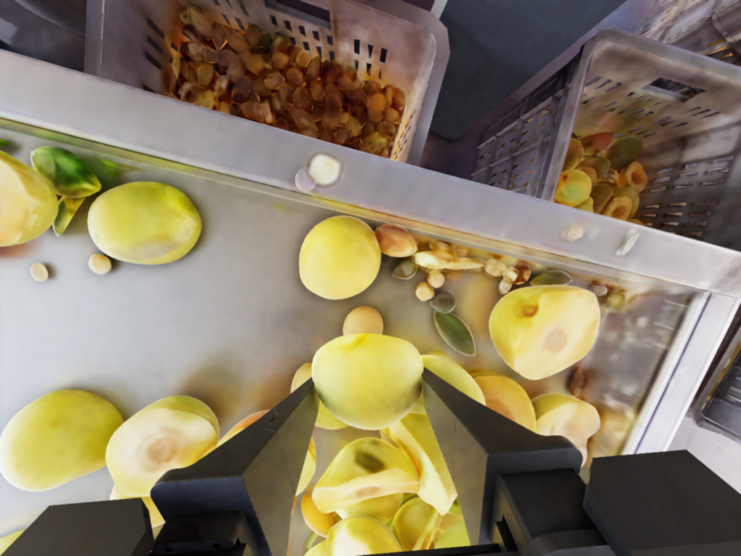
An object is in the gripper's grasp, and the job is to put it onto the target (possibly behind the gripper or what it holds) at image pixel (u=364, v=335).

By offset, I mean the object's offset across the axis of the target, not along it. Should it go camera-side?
Yes.
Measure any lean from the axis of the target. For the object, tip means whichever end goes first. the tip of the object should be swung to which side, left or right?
left
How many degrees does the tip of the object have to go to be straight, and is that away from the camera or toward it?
19°, away from the camera
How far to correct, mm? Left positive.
-2 mm
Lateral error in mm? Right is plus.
-2 mm
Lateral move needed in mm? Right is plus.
2 mm
